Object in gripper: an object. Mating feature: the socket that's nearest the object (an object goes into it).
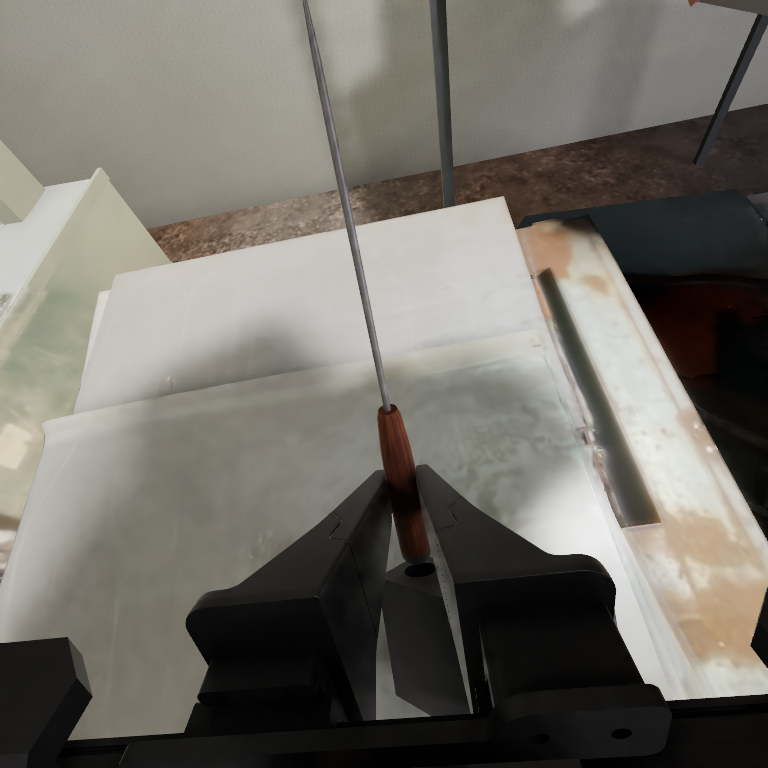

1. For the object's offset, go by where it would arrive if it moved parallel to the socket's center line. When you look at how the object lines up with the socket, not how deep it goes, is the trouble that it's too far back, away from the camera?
Yes
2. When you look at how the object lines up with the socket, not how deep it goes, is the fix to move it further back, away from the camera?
No
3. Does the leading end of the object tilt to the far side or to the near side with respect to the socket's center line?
Far side
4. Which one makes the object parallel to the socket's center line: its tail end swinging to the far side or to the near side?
Far side
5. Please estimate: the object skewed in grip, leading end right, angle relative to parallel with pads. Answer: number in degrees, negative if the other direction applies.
0
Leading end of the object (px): x=416, y=553
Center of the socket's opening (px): x=420, y=569
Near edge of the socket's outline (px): x=421, y=576
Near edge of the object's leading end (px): x=419, y=566
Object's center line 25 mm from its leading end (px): x=408, y=510
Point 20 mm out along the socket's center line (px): x=412, y=518
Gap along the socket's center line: 5.6 mm
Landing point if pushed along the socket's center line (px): x=419, y=568
